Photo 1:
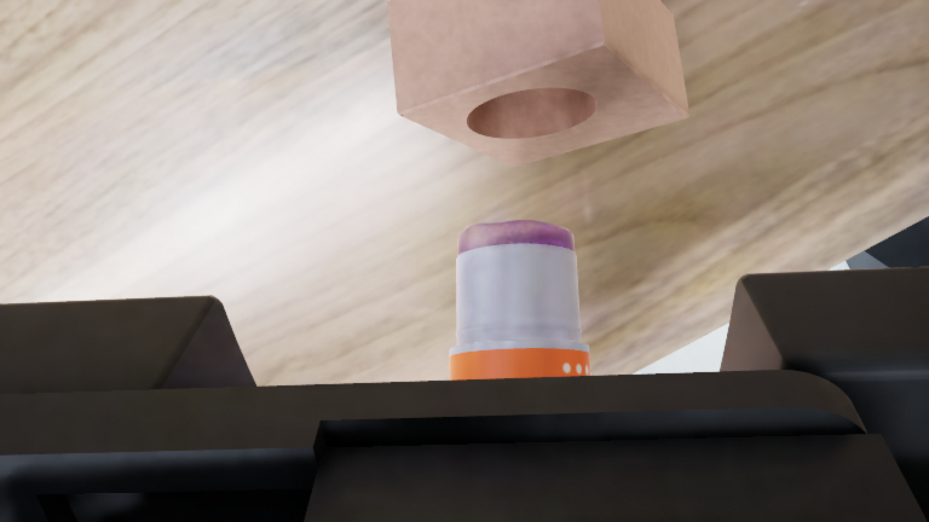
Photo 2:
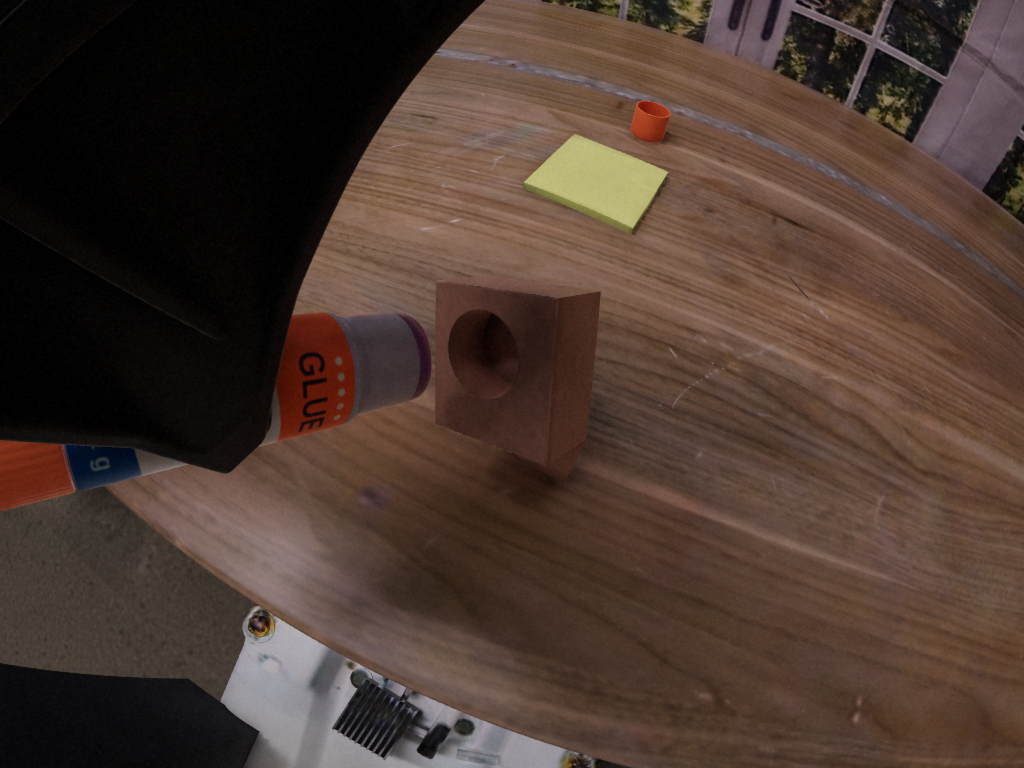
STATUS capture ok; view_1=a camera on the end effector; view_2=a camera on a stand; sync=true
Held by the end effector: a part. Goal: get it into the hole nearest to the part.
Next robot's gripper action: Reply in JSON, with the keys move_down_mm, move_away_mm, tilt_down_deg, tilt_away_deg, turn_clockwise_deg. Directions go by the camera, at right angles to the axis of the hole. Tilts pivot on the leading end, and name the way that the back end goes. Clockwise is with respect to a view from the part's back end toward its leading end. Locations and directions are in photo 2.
{"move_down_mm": 5.2, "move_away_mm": -3.7, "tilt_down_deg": 4, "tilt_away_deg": -2, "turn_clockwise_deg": 0}
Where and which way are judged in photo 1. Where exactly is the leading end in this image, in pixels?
(514, 230)
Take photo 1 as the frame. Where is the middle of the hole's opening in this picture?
(531, 115)
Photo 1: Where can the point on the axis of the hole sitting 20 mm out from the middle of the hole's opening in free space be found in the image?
(542, 206)
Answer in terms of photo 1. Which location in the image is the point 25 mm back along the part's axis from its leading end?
(518, 353)
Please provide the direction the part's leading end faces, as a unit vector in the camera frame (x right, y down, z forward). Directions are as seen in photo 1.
[-0.02, -0.98, 0.22]
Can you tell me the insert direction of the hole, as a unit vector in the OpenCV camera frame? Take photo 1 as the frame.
[-0.10, -0.97, 0.21]
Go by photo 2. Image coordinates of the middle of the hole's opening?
(481, 354)
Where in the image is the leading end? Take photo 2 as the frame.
(408, 355)
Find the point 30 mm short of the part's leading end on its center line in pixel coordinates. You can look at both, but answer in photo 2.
(308, 372)
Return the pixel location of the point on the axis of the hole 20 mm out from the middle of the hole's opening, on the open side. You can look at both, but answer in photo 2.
(433, 368)
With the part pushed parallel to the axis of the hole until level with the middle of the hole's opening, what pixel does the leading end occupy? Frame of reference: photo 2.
(468, 340)
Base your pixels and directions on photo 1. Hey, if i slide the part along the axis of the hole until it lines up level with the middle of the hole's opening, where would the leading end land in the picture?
(501, 117)
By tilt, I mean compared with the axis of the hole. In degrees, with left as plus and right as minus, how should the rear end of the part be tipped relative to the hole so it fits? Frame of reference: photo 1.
-5°
